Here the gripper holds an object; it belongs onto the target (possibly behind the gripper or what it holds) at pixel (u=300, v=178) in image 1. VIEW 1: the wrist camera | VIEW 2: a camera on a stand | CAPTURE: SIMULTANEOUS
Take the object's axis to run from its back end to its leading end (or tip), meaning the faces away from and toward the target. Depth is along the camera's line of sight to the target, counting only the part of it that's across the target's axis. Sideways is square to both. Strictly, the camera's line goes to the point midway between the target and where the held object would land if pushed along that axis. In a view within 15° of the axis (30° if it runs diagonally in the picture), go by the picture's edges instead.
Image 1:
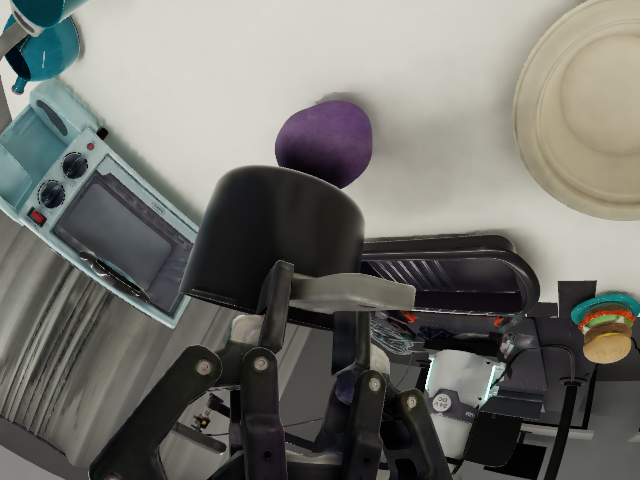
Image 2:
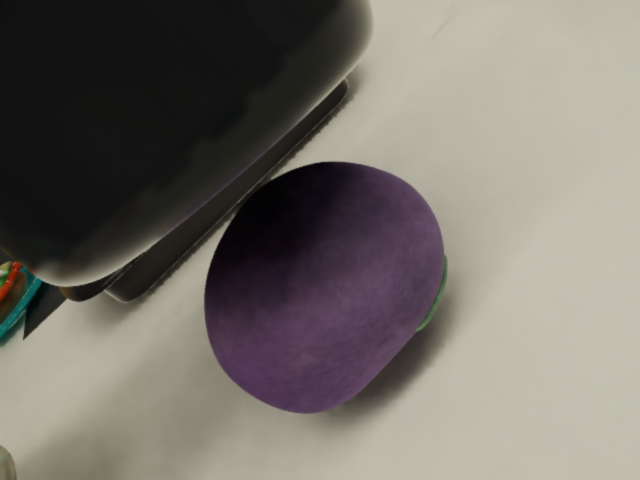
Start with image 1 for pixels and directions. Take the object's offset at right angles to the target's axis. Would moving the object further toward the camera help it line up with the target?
Yes
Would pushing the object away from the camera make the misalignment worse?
Yes
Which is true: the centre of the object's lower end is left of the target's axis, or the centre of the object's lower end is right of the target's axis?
Right
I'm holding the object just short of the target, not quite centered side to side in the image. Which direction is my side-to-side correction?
Leftward.
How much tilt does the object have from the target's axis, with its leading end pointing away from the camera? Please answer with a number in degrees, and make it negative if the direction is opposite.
-10
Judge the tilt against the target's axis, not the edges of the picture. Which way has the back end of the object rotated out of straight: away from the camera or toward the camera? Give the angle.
Away from the camera, 10°
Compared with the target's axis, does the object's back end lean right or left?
Right
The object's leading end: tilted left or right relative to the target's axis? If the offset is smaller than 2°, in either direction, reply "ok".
Left
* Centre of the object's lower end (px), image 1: (292, 196)
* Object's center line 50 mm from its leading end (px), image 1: (272, 265)
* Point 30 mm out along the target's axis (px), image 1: (281, 210)
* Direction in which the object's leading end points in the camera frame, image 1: [0.24, -0.94, 0.23]
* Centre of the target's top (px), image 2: (262, 205)
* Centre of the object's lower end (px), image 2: (233, 160)
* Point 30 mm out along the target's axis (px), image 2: (186, 125)
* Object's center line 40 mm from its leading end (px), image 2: (124, 34)
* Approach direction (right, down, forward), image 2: [0.56, 0.62, 0.55]
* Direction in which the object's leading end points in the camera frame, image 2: [0.62, 0.73, 0.29]
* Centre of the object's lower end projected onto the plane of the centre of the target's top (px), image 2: (265, 195)
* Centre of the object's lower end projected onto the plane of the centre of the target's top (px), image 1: (300, 181)
